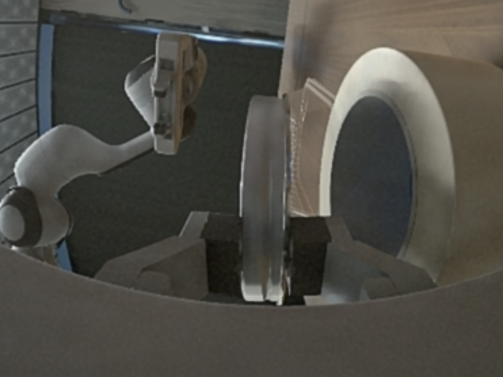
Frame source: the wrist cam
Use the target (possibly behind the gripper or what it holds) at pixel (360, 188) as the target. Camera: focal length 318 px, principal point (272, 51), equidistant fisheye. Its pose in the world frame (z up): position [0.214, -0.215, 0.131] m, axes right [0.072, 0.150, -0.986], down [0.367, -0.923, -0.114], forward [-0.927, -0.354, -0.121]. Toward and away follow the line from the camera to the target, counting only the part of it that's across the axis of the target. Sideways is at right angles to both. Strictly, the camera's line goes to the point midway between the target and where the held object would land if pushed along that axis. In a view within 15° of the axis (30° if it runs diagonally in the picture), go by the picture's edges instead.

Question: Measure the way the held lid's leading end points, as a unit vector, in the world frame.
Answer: [0.08, 0.11, -0.99]

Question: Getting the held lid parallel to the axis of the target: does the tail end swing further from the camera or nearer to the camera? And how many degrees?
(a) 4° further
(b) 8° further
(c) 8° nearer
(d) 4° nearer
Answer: c

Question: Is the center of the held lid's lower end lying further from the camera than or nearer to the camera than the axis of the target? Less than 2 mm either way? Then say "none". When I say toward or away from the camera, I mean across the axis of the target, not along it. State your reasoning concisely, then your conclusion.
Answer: Leading end at (283, 199), target at (360, 188)
Gap along the axis ≈ 30.7 mm
Pushed straight on, it lands at (354, 199)
Its miss has a component of 5.6 px further from the camera
Scale that way ≈ 0.97 px/mm
Offset = 5.6 / 0.97 = 5.8 mm
Final answer: further

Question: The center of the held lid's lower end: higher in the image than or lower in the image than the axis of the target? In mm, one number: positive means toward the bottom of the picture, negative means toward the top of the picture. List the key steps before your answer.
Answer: Leading end at (283, 199), target at (360, 188)
Gap along the axis ≈ 30.7 mm
Pushed straight on, it lands at (354, 199)
Its miss has a component of 11.0 px toward the bottom of the picture
Scale that way ≈ 2.33 px/mm
Offset = 11.0 / 2.33 = 4.7 mm
Final answer: +4.7

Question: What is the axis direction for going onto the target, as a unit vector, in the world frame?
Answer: [0.00, 0.00, -1.00]

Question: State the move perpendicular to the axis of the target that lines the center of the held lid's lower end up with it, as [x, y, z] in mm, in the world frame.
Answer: [0.6, 7.5, 0.0]
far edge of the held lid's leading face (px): (278, 197)
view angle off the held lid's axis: 86°
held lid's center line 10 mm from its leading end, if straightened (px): (258, 198)
